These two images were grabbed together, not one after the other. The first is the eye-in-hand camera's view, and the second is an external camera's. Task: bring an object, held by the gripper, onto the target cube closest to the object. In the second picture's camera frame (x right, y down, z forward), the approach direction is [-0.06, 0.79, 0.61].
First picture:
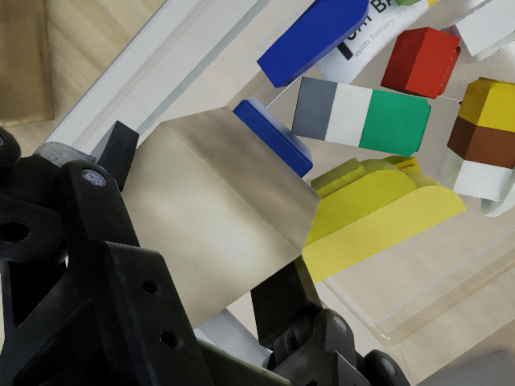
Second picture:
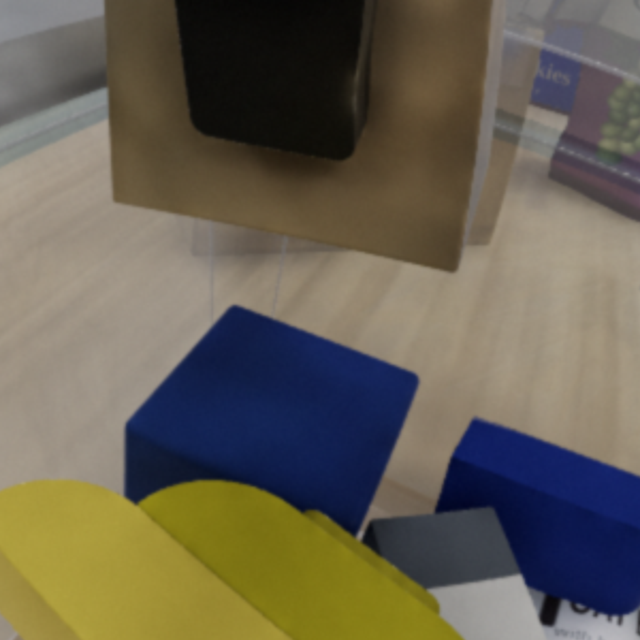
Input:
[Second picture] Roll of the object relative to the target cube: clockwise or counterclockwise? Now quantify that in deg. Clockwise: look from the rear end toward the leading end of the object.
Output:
clockwise, 4°

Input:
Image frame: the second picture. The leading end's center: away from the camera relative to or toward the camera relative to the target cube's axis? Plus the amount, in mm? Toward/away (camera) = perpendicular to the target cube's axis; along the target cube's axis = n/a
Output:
away, 1.1 mm

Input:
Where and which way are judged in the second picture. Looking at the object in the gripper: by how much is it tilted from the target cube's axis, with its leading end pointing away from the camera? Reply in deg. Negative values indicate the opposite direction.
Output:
-6

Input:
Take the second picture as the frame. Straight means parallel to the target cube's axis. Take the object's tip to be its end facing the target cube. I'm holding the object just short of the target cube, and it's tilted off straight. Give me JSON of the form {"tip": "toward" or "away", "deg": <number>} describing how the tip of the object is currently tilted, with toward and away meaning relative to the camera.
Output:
{"tip": "toward", "deg": 6}

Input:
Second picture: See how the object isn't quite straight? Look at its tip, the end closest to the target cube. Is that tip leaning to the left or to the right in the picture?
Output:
Right

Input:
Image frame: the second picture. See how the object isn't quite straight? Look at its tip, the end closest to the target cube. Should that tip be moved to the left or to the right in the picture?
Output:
Left
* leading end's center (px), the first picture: [226, 193]
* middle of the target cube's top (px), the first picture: [246, 167]
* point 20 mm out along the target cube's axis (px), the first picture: [241, 175]
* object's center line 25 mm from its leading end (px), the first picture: [204, 216]
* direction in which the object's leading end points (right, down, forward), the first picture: [0.25, -0.32, 0.91]
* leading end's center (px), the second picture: [320, 181]
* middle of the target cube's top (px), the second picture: [286, 396]
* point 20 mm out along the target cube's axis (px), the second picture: [303, 322]
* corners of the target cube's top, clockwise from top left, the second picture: [232, 299], [423, 372], [358, 529], [121, 422]
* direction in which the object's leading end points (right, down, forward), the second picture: [0.05, 0.87, 0.50]
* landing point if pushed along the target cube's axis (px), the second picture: [277, 390]
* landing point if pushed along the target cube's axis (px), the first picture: [243, 169]
